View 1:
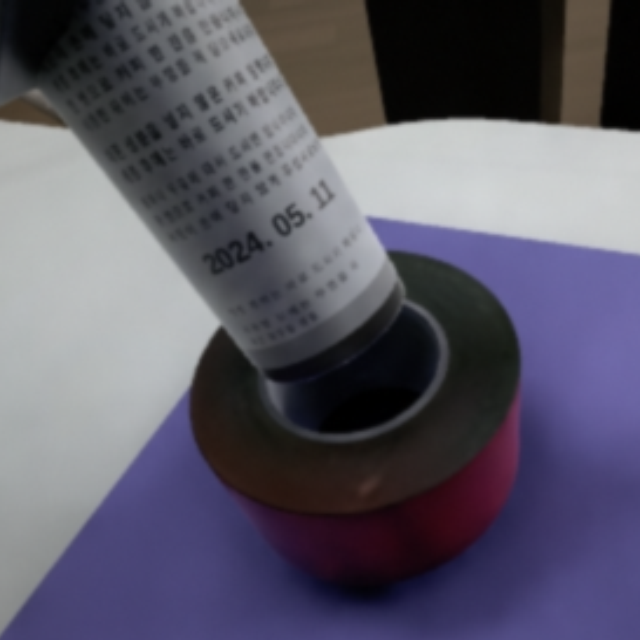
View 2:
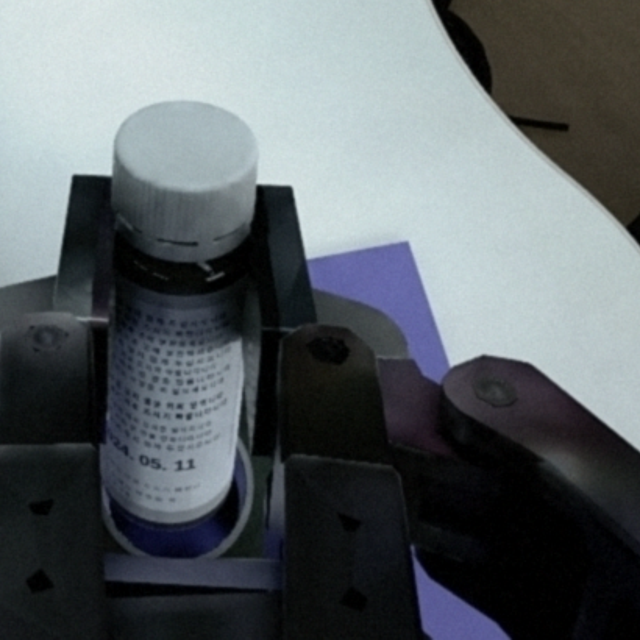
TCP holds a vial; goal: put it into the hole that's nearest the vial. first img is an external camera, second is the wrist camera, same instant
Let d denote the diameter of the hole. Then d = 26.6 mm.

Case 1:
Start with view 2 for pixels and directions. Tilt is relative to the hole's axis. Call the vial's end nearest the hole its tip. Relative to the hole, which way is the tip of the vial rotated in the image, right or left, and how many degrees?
Left, 3 degrees
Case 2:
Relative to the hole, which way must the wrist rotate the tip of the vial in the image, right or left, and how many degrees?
Right, 3 degrees
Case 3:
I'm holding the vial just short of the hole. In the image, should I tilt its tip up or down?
Up
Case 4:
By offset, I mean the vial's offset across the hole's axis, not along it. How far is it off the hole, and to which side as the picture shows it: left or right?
1.6 mm to the left
